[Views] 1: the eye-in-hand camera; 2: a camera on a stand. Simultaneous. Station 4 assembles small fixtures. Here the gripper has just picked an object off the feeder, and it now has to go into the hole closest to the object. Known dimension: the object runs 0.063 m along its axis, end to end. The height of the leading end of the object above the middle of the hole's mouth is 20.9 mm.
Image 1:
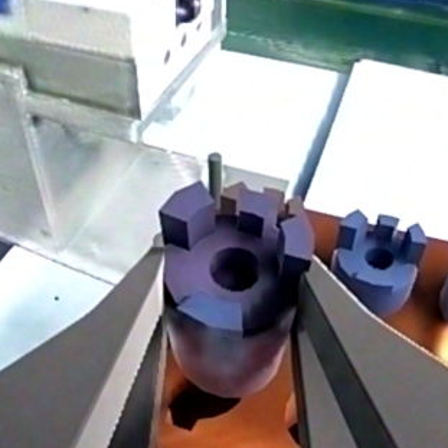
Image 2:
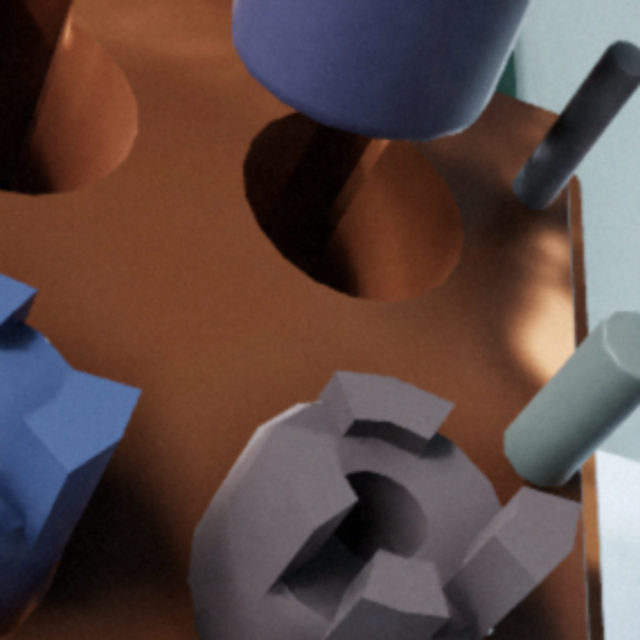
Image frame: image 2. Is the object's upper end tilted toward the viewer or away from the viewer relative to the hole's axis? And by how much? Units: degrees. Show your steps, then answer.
If it were straight, the object would be seen about 51° from end-on
It's seen about 60° from end-on
Its upper end leans 60 - 51 = 9° away from the viewer, so its leading end points toward the viewer
Answer: 9° away

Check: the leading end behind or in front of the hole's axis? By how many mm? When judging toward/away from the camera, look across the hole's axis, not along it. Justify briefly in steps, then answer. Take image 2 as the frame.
Image 2: leading end at (357, 65), hole at (356, 190)
Image 1: leading end at (228, 350), hole at (199, 382)
Let g be the gap along the axis, d the offset away from image 2's camera, and s the offset to the right in image 2
s ≈ -7.0 mm
In image 2 it looks 11.5 mm out along the axis: 0.73 g + 0.68 d + 0.02 s = 11.5
In image 1 it looks 8.4 mm out along the axis: 0.45 g - 0.63 d + 0.63 s = 8.4
Solving: g = 20.9 mm, d = -5.4 mm
Answer: 5.4 mm in front

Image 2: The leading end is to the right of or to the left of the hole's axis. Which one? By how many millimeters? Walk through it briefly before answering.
Leading end at (357, 65), hole at (356, 190)
Gap along the axis ≈ 20.9 mm
Pushed straight in, it lands at (290, 186)
Its miss has a component of 58.7 px to the left
Scale that way ≈ 8.37 px/mm
Offset = 58.7 / 8.37 = 7.0 mm
Answer: 7.0 mm left

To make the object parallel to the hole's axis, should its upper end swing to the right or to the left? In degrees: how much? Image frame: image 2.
8° right
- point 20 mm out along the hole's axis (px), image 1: (196, 350)
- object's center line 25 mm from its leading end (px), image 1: (229, 317)
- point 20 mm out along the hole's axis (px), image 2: (423, 78)
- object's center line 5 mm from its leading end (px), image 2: (371, 27)
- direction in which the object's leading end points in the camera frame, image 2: [-0.34, 0.69, 0.64]
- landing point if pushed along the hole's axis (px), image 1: (228, 383)

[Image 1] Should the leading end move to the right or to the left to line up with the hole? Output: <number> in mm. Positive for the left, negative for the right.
8.8

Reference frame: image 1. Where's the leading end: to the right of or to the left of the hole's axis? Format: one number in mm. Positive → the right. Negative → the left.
8.8
